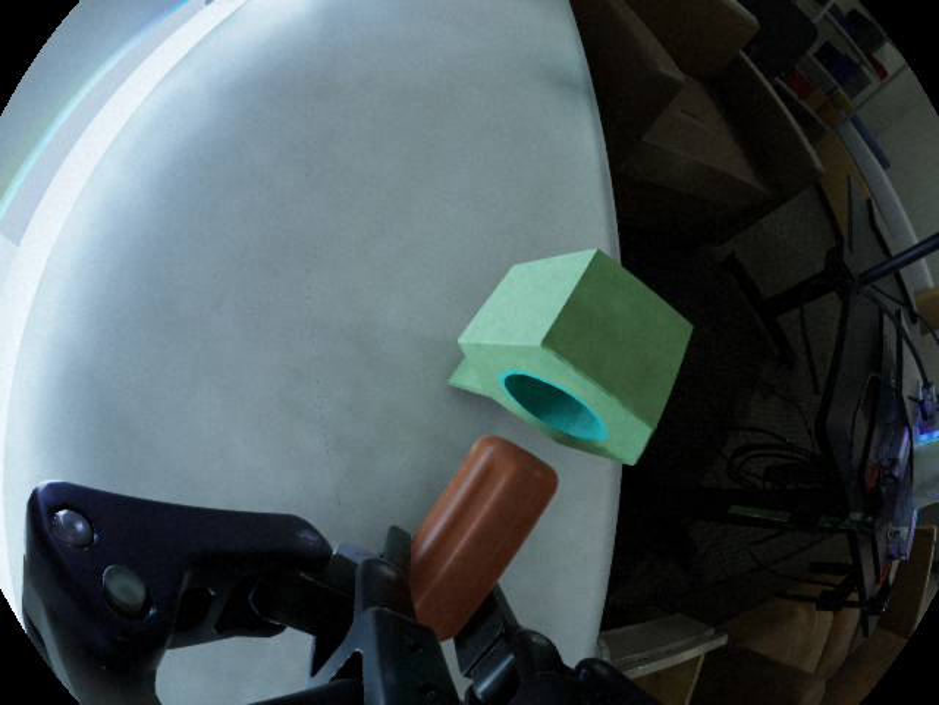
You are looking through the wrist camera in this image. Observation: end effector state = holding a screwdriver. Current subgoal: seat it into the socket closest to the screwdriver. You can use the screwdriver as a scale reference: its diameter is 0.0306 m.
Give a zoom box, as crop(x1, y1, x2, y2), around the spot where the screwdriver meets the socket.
crop(280, 335, 650, 705)
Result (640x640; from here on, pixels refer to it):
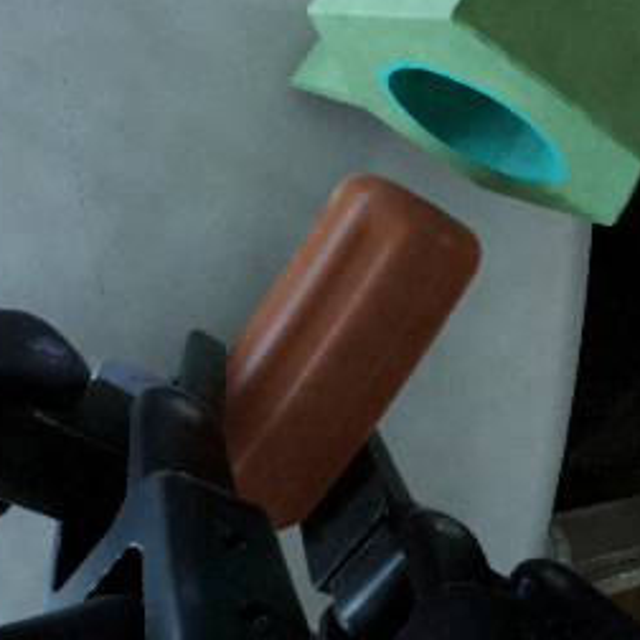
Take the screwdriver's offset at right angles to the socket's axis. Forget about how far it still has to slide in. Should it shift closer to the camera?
Yes
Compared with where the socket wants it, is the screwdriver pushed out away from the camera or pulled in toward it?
Pushed out
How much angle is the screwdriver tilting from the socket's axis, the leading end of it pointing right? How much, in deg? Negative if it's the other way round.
-0.8
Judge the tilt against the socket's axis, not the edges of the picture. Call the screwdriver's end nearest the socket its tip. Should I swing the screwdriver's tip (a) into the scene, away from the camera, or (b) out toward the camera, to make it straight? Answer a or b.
a
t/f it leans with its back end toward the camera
false
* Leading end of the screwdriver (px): (421, 204)
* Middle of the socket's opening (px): (470, 127)
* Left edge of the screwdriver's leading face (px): (359, 167)
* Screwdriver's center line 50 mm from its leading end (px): (276, 424)
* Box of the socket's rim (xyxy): [387, 67, 557, 179]
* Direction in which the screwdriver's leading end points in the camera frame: [0.54, -0.80, 0.25]
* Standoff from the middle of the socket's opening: 11.6 mm
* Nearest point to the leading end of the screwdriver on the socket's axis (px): (434, 187)
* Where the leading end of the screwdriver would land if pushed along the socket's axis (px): (453, 152)
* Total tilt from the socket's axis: 4.5°
